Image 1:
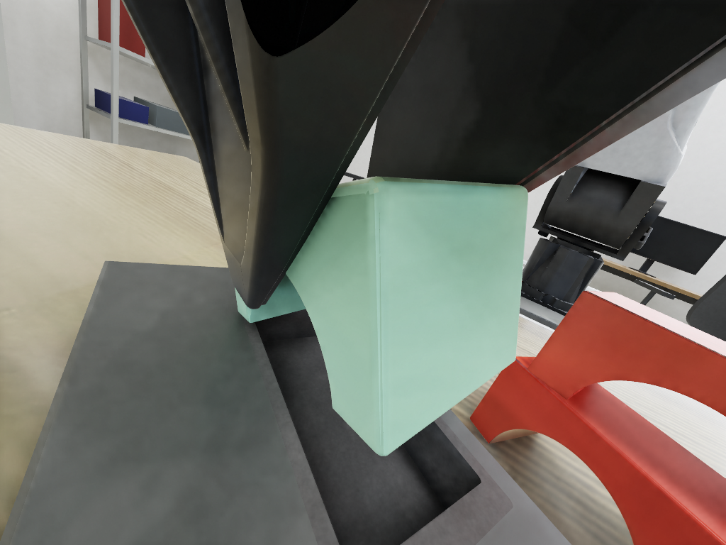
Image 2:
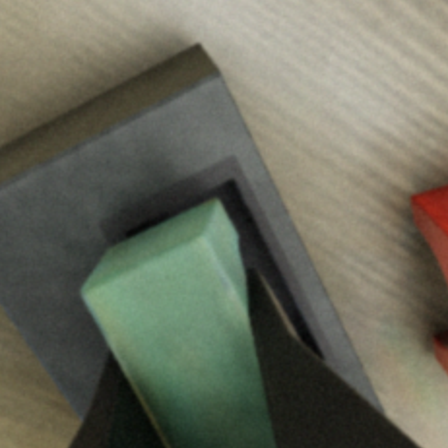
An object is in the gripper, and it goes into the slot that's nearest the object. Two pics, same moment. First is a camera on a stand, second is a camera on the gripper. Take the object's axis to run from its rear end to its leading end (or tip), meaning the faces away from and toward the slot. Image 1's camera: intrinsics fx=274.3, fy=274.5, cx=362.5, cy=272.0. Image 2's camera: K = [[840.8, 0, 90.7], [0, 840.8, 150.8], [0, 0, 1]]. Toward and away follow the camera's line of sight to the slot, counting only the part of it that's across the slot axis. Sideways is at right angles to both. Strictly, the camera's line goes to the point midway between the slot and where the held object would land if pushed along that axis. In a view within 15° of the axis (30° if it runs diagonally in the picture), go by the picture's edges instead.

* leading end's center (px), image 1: (342, 331)
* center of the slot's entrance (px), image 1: (343, 377)
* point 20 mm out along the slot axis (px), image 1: (370, 307)
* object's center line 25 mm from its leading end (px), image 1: (336, 216)
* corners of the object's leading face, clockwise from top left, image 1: (237, 312), (330, 291), (517, 363), (382, 464)
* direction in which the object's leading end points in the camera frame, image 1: [0.04, 0.98, 0.21]
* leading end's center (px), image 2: (222, 333)
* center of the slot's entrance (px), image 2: (226, 301)
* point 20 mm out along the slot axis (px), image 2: (247, 350)
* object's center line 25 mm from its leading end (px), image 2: (209, 382)
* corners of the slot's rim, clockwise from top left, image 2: (116, 236), (233, 177), (326, 361), (220, 410)
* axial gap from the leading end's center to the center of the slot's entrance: 12.8 mm
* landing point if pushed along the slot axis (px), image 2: (210, 303)
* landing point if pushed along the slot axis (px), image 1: (326, 374)

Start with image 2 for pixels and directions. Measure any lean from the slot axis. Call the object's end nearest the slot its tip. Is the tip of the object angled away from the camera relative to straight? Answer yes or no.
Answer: yes

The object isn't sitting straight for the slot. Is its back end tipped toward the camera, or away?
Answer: Toward

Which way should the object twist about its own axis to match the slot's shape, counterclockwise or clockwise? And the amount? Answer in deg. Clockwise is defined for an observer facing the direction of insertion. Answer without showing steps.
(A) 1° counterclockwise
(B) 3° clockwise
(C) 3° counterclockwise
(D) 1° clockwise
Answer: B

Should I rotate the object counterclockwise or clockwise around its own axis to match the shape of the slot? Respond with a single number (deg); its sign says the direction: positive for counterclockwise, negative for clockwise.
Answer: -3

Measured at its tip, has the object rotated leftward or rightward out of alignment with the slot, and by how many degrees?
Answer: Rightward, 14°

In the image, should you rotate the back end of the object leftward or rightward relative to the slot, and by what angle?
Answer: Rightward, 14°
